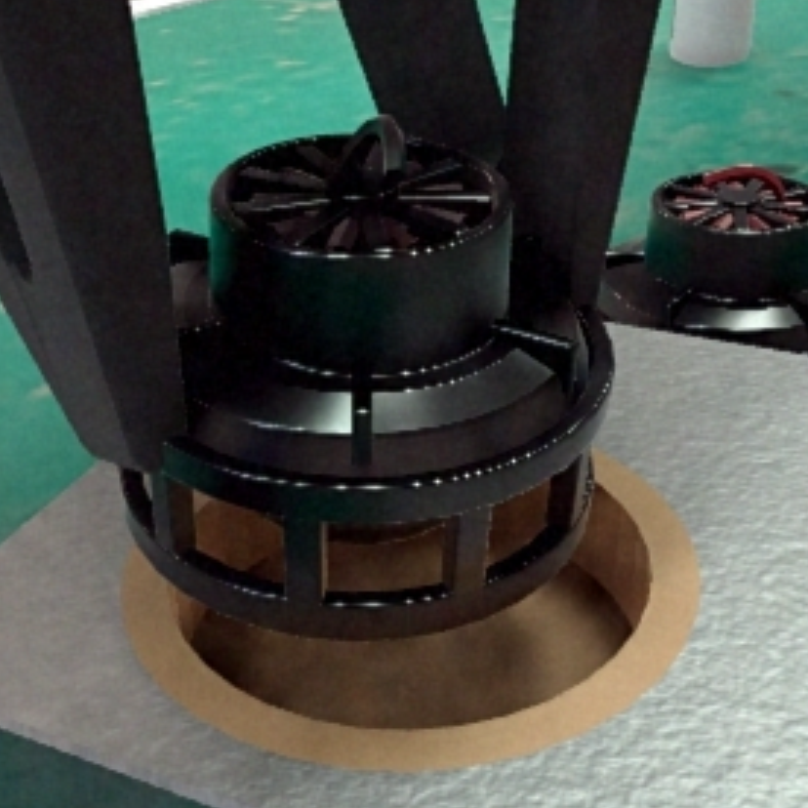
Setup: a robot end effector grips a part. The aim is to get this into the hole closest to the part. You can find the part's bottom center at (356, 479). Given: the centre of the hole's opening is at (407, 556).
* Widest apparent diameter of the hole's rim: 482 px
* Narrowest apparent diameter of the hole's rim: 299 px
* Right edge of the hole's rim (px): (646, 544)
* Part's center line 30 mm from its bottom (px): (361, 134)
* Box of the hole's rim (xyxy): [169, 430, 650, 730]
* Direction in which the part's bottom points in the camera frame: [-0.02, 0.81, 0.58]
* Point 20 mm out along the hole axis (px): (399, 339)
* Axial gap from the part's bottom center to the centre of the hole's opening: 0.0046 m
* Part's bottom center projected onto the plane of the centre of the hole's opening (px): (359, 524)
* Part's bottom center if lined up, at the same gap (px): (405, 510)
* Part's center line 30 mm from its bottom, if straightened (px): (335, 125)

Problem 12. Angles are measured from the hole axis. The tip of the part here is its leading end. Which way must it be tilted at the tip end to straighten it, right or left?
right

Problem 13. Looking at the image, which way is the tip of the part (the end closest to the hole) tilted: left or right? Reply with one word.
left

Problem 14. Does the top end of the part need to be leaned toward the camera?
No

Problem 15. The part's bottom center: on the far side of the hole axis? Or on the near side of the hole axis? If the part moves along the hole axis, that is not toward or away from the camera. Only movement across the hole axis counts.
Far side

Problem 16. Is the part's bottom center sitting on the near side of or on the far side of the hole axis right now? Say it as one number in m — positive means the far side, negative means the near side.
+0.0048
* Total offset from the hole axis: 0.0062 m
